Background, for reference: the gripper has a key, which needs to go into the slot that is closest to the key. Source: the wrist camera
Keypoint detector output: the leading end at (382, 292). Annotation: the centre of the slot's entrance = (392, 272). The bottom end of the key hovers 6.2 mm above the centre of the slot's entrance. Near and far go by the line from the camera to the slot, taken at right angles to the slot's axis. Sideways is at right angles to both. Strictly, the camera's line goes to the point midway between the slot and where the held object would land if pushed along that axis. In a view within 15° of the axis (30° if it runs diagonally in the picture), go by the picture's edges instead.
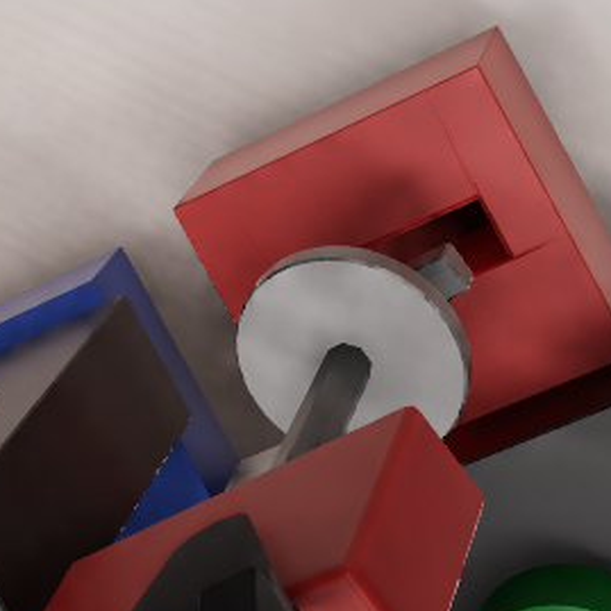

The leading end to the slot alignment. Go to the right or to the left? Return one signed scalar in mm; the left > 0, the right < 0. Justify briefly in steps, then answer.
Leading end at (382, 292), slot at (392, 272)
Gap along the axis ≈ 6.2 mm
Pushed straight in, it lands at (391, 273)
Its miss has a component of 0.8 px to the left
Scale that way ≈ 8.61 px/mm
Offset = 0.8 / 8.61 = 0.1 mm
Answer: -0.1
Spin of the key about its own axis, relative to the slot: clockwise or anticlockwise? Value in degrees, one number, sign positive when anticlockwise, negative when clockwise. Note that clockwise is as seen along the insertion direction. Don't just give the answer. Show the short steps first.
Across its leading end, its midline runs from (370, 277) to (393, 308)
Matched to the slot, that would run from (372, 276) to (391, 308)
So it's rolled about 6° anticlockwise
Answer: 6
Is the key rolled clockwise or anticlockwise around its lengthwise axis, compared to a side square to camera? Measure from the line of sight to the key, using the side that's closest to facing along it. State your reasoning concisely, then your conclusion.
Across its leading end, its midline runs from (370, 277) to (393, 308)
Square to the camera, that would run from (364, 283) to (400, 301)
So it's rolled about 32° clockwise
Answer: Clockwise
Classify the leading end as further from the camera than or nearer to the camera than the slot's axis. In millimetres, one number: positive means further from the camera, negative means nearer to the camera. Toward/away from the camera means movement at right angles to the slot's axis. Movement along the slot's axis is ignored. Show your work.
Leading end at (382, 292), slot at (392, 272)
Gap along the axis ≈ 6.2 mm
Pushed straight in, it lands at (391, 273)
Its miss has a component of 1.3 px further from the camera
Scale that way ≈ 7.84 px/mm
Offset = 1.3 / 7.84 = 0.2 mm
Answer: 0.2
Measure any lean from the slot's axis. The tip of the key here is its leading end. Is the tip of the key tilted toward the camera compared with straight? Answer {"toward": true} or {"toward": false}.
{"toward": true}
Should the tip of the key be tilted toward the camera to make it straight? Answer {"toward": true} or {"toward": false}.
{"toward": false}
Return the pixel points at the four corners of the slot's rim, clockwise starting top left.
(279, 287), (478, 198), (510, 256), (310, 343)
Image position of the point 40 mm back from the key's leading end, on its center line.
(282, 505)
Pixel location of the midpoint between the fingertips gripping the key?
(248, 574)
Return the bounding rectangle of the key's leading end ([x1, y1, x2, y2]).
[292, 235, 475, 347]
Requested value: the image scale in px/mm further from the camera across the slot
7.8
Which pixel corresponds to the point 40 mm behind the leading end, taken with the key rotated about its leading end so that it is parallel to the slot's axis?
(308, 447)
